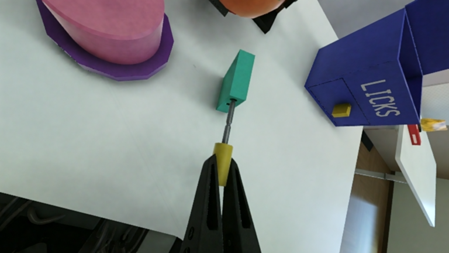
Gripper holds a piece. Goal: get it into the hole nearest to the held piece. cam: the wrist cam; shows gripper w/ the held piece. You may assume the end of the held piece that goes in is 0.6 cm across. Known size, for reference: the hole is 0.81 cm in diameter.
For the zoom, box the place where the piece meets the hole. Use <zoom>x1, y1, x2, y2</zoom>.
<zoom>180, 60, 280, 160</zoom>
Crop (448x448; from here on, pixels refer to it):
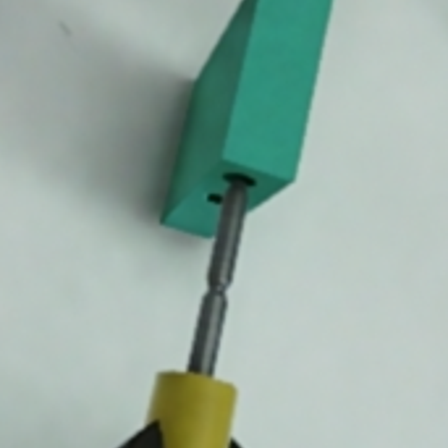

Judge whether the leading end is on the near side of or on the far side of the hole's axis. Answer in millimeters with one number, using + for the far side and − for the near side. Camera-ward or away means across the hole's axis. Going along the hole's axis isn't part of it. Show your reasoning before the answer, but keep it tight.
Leading end at (239, 182), hole at (239, 180)
Gap along the axis ≈ 1.0 mm
Pushed straight in, it lands at (239, 178)
Its miss has a component of 1.1 px to the near side
Scale that way ≈ 1.53 px/mm
Offset = 1.1 / 1.53 = 0.7 mm
=> -0.7

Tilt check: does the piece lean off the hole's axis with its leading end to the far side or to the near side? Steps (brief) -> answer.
If it were straight, the piece would be seen about 70° from end-on
It's seen about 63° from end-on
Its tail end leans 70 - 63 = 7° to the near side, so its leading end points to the far side
=> Far side
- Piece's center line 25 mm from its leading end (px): (218, 282)
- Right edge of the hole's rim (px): (256, 183)
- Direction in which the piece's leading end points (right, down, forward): [0.20, -0.94, 0.28]
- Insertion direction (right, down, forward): [0.22, -0.96, 0.16]
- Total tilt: 7°
